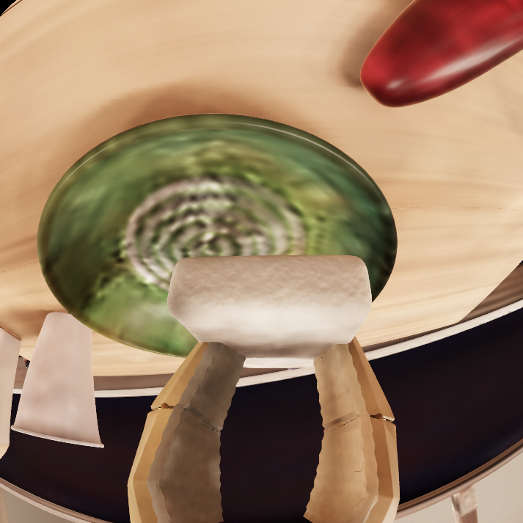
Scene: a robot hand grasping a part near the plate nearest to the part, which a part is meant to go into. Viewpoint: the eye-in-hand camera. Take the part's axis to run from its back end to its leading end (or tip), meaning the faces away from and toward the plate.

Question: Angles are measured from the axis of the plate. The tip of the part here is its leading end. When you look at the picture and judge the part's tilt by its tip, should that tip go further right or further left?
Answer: The tip should go further left.
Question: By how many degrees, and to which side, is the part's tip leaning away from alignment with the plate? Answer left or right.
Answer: 8 degrees, right
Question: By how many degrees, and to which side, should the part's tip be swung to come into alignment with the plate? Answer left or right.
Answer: 8 degrees, left
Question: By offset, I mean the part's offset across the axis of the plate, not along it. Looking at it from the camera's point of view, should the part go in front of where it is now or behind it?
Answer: behind
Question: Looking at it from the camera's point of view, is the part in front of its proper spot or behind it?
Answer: front
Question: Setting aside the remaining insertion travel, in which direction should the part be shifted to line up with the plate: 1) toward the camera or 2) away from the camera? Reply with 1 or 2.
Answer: 2
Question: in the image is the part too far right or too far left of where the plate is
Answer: too far right
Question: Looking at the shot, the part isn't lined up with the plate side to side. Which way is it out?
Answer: Right
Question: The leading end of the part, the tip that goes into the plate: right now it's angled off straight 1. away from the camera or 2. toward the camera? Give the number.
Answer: 2
